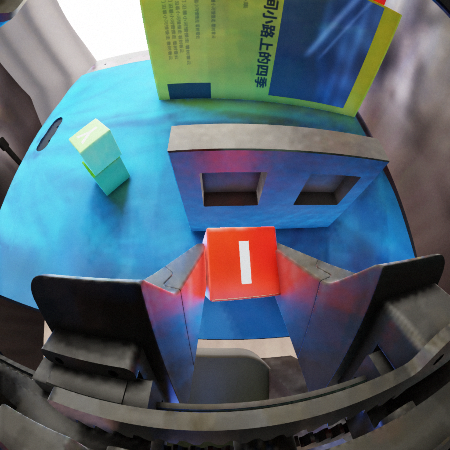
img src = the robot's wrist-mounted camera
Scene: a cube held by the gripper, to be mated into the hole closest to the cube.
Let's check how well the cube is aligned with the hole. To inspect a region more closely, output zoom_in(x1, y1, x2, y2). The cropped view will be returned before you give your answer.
zoom_in(90, 120, 330, 360)
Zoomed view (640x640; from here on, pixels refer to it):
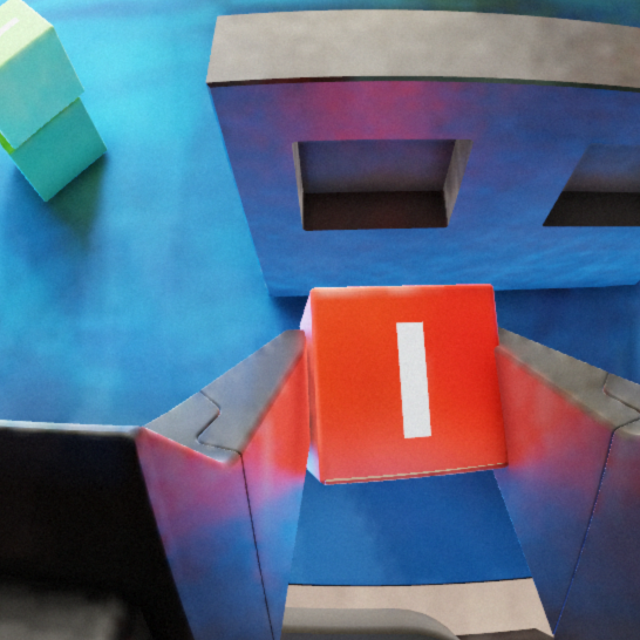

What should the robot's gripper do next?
Tilt the cube's tail end 10 deg closer to the camera, pivoting on its leading end. Twist it 7 deg counterclockwise, as seen from its tail end. Move the cube 5.6 mm farther from the camera. Then guide it straight in.

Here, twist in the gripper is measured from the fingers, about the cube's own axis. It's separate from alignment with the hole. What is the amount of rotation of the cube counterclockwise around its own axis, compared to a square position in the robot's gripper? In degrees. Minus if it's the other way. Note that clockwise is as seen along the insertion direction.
-7
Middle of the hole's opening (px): (379, 189)
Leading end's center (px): (386, 304)
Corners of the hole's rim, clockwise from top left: (291, 141), (474, 139), (447, 227), (302, 231)
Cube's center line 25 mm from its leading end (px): (396, 444)
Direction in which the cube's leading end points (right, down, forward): [-0.06, -0.97, 0.25]
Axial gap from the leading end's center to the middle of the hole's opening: 28.2 mm
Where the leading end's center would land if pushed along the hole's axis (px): (378, 174)
